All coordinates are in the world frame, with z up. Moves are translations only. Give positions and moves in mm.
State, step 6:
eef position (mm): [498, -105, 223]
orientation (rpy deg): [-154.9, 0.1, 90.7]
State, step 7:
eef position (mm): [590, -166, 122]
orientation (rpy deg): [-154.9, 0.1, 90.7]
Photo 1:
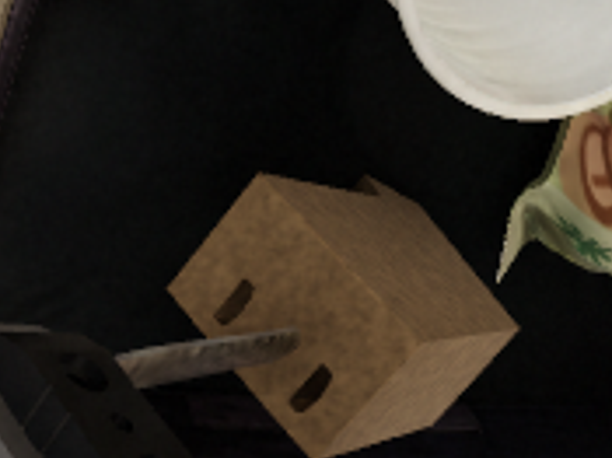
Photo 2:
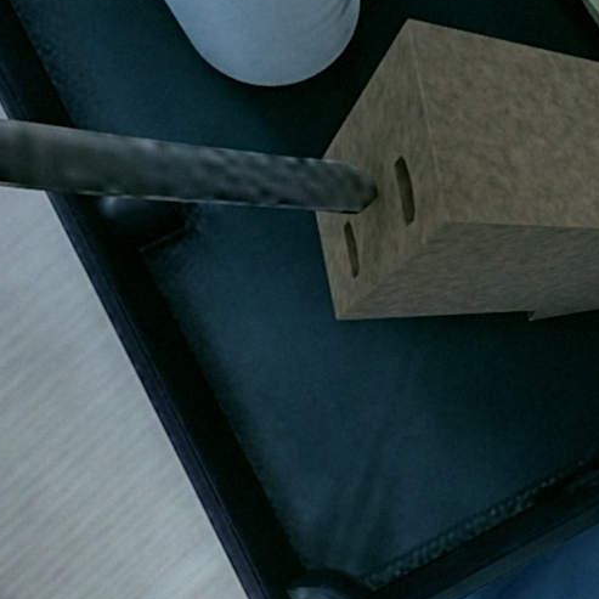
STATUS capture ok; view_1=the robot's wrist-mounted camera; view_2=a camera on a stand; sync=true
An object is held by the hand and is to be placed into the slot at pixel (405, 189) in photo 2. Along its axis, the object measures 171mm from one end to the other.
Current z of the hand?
122
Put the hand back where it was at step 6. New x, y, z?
[498, -105, 223]
